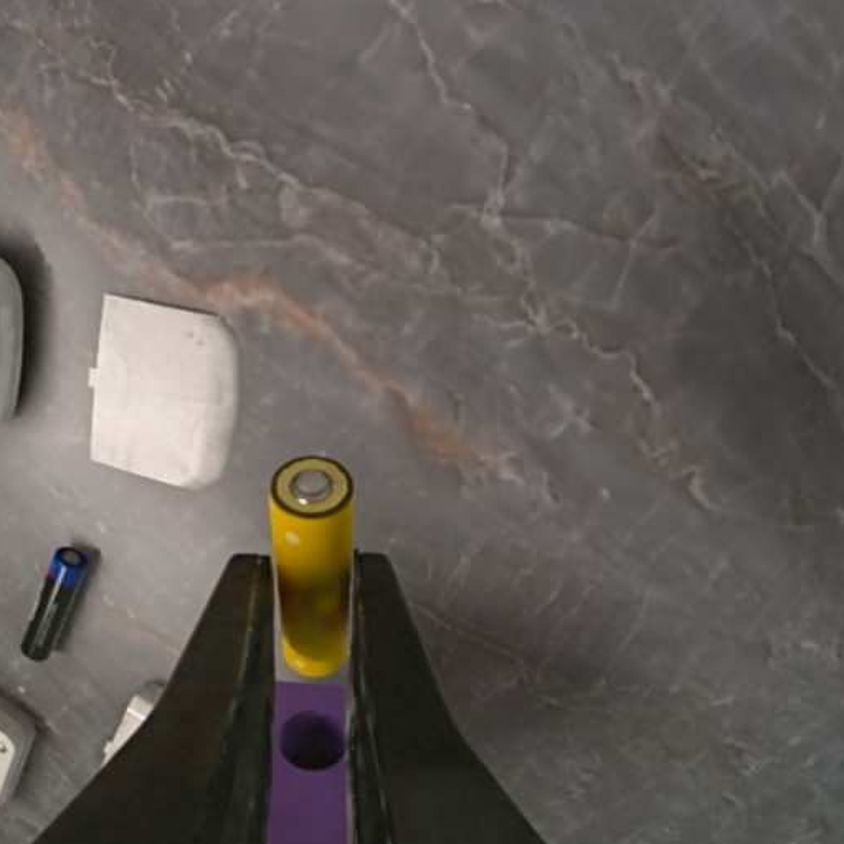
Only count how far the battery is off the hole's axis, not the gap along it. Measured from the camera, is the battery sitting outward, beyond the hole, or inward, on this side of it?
Inward
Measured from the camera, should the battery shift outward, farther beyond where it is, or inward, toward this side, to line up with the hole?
Outward
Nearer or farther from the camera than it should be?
nearer
